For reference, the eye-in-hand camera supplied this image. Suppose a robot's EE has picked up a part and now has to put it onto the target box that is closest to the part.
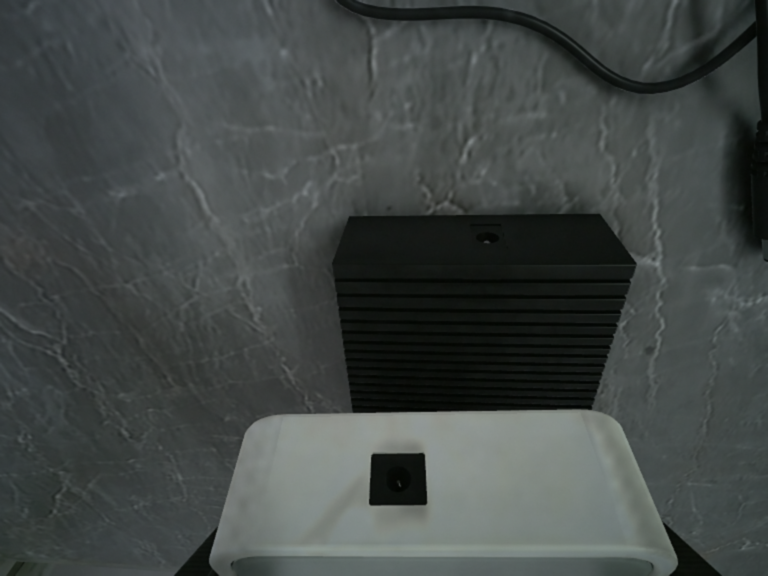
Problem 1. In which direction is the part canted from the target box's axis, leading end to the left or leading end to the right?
Left

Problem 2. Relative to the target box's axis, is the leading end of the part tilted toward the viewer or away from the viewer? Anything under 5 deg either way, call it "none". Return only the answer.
Toward

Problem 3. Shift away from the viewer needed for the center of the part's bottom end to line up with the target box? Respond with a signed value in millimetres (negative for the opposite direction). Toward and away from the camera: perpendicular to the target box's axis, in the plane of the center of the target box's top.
+11

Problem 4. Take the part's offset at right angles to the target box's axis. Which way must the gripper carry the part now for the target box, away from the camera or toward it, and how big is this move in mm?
Away from the camera, 11 mm.

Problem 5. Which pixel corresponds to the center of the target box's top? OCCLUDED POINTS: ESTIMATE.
[464, 459]

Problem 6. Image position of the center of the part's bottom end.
[428, 521]

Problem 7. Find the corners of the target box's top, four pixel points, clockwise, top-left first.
[329, 263], [640, 263], [543, 573], [371, 561]

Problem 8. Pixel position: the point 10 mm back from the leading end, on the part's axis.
[430, 566]

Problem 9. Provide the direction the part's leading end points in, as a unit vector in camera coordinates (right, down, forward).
[0.02, -0.67, 0.74]

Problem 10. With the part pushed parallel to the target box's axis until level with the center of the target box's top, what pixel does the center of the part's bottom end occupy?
[428, 435]
